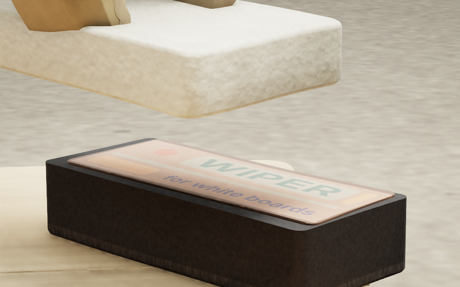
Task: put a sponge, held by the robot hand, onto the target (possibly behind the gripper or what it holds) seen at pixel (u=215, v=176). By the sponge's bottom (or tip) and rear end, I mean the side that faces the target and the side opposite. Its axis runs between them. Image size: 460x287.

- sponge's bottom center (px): (142, 68)
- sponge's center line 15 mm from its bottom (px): (143, 24)
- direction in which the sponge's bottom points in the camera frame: [-0.03, 0.96, 0.29]
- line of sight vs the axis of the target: 75°
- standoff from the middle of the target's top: 44 mm
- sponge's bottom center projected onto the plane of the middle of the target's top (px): (144, 194)

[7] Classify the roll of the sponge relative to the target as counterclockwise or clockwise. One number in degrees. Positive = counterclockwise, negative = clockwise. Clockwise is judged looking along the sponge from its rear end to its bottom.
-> 2

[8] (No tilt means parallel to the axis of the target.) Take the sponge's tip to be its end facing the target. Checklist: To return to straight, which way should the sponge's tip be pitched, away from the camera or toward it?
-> The tip should be pitched 3° toward the camera.

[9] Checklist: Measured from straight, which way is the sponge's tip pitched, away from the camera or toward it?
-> The tip is pitched 3° away from the camera.

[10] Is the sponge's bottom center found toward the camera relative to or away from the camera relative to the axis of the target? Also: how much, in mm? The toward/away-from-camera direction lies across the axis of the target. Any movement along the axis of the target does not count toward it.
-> toward, 24 mm
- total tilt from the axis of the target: 3°
